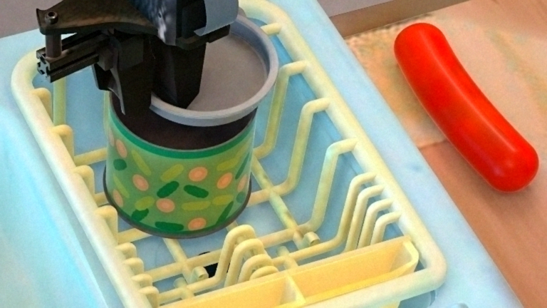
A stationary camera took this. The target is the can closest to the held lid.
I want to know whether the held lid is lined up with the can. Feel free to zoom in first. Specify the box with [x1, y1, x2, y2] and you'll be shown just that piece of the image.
[70, 0, 350, 280]
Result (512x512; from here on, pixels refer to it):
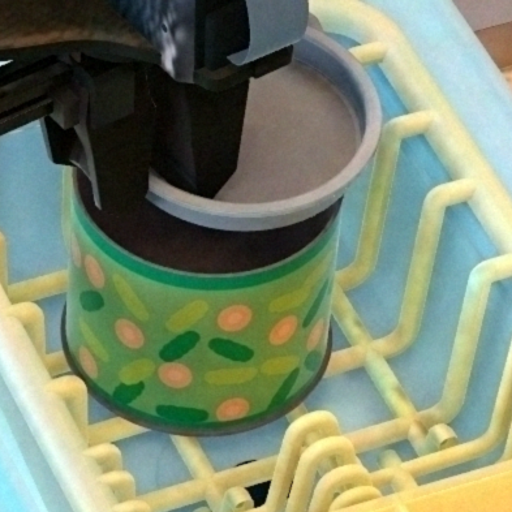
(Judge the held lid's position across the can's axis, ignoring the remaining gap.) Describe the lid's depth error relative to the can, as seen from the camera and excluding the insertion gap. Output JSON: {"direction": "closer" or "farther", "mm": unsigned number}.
{"direction": "farther", "mm": 8.4}
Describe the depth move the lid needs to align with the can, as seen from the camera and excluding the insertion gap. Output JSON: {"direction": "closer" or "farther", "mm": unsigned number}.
{"direction": "closer", "mm": 8.4}
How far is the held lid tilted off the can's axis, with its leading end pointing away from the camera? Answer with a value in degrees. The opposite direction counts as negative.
1
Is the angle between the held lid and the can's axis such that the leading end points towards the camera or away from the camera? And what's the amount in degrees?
1° away
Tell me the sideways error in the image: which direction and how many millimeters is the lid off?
Right, 6.3 mm
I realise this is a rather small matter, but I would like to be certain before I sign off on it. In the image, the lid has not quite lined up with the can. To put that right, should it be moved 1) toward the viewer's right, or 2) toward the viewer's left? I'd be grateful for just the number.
2
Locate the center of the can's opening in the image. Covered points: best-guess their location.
(208, 178)
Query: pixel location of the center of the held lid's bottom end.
(238, 139)
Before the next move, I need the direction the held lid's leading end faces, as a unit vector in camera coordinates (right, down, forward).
[-0.09, 0.66, 0.74]
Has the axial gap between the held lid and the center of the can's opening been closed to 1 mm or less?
No
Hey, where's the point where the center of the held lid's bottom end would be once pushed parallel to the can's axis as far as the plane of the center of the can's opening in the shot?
(237, 155)
